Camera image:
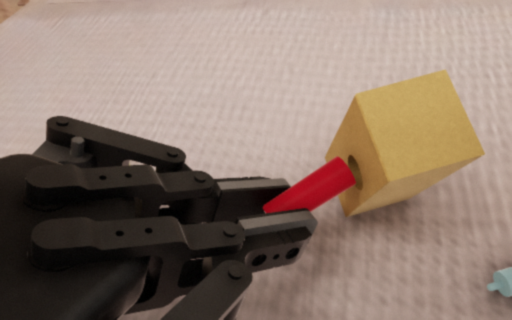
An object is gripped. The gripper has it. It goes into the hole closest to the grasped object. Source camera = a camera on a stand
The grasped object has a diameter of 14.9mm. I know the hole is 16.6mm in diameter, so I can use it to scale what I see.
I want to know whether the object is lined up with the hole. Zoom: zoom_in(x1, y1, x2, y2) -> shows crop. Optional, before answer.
zoom_in(230, 100, 390, 260)
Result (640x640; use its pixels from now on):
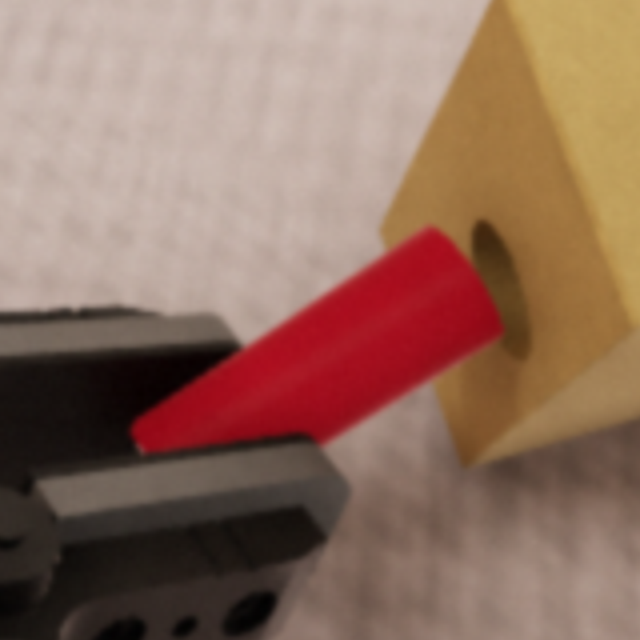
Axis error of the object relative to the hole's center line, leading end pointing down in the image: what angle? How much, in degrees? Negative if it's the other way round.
-17
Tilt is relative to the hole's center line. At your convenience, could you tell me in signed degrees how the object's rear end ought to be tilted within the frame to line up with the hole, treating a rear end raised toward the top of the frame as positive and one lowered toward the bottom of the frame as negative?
+17°
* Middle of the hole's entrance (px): (500, 291)
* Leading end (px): (462, 281)
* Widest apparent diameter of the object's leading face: 135 px
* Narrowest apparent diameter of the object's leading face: 32 px
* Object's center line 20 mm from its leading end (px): (313, 377)
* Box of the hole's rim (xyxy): [471, 220, 531, 362]
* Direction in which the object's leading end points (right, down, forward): [0.84, -0.53, 0.08]
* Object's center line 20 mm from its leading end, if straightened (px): (291, 330)
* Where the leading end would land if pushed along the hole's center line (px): (496, 272)
